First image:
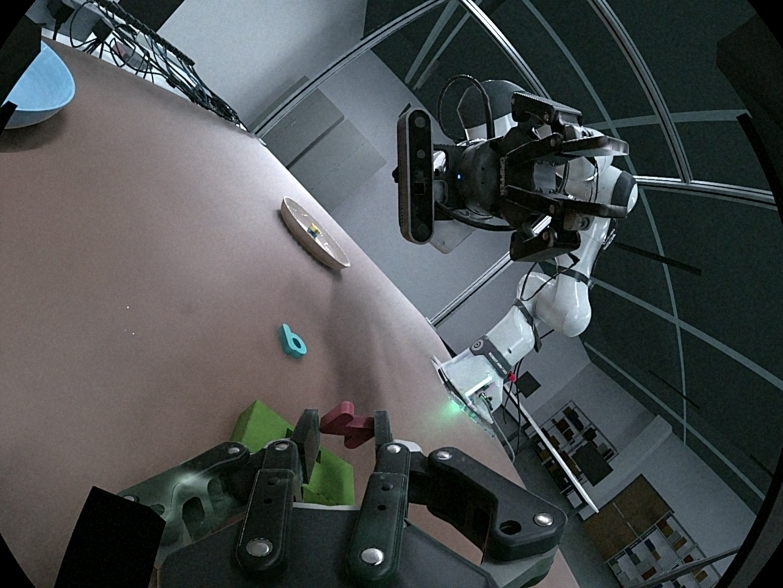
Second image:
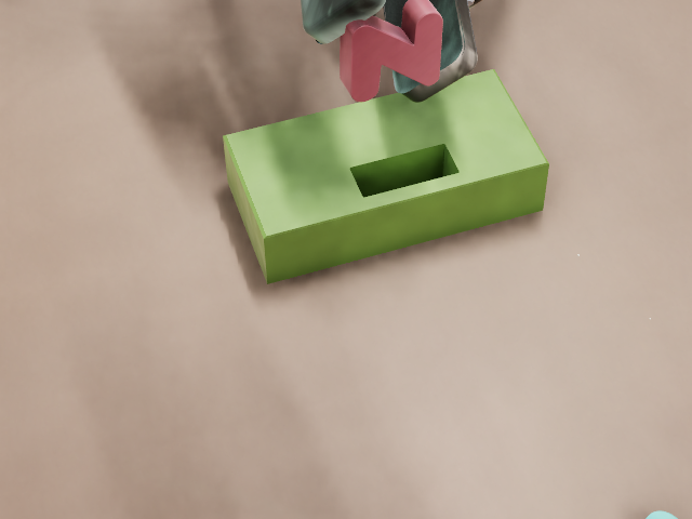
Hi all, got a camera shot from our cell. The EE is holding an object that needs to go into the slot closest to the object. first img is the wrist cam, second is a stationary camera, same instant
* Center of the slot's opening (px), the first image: (303, 446)
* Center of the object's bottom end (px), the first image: (335, 435)
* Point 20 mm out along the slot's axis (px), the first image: (326, 429)
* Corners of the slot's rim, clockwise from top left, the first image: (287, 427), (321, 450), (320, 464), (284, 440)
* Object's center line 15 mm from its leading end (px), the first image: (353, 422)
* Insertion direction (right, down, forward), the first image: [-0.75, 0.65, 0.12]
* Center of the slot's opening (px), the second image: (404, 170)
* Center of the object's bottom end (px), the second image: (389, 86)
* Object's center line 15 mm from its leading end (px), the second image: (391, 36)
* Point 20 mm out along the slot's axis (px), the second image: (406, 116)
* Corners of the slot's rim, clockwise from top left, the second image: (349, 167), (444, 143), (459, 172), (363, 197)
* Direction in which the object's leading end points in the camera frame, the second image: [-0.02, 0.74, 0.67]
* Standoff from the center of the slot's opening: 24.8 mm
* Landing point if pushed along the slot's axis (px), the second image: (388, 154)
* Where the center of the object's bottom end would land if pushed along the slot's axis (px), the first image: (305, 456)
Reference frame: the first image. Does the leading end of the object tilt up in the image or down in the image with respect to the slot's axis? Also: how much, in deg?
0°
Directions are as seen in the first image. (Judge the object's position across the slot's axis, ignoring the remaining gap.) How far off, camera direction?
4.6 mm too close to the camera.
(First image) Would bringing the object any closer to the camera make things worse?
Yes
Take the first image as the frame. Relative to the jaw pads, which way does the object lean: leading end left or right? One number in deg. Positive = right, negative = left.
-44
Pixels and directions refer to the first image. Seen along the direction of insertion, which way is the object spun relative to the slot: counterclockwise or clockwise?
It's spun counterclockwise.
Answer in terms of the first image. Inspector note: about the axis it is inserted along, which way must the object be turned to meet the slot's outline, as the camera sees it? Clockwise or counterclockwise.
clockwise
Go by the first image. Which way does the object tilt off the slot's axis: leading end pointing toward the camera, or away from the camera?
Away
